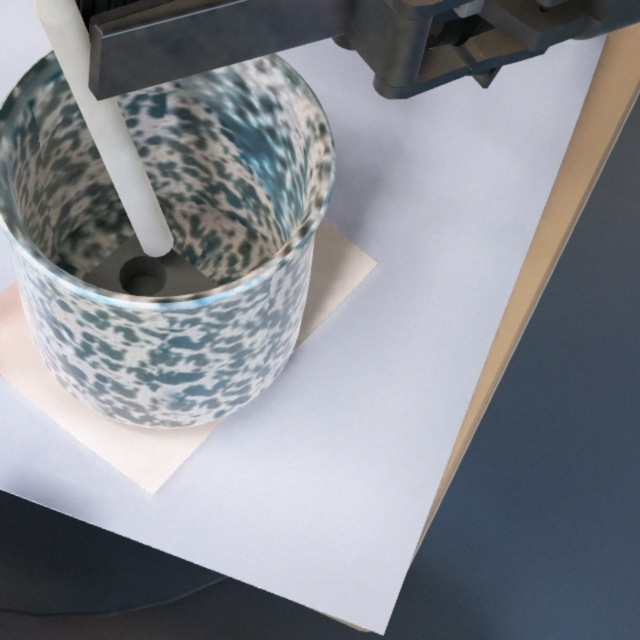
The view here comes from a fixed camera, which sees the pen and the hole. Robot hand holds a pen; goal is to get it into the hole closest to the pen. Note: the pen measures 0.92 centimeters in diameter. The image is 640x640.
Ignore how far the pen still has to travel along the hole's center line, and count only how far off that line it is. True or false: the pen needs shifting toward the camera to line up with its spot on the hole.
True
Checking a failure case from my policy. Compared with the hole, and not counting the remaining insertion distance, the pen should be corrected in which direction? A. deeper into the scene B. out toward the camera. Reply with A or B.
B
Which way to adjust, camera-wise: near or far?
Near.
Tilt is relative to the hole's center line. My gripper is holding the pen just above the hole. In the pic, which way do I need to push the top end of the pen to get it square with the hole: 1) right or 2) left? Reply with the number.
1
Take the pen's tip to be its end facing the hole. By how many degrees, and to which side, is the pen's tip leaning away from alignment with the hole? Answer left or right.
11 degrees, right
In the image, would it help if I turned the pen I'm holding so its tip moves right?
No
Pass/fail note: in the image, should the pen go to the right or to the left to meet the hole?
To the left
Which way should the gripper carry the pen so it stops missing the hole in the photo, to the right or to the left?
It should carry it to the left.
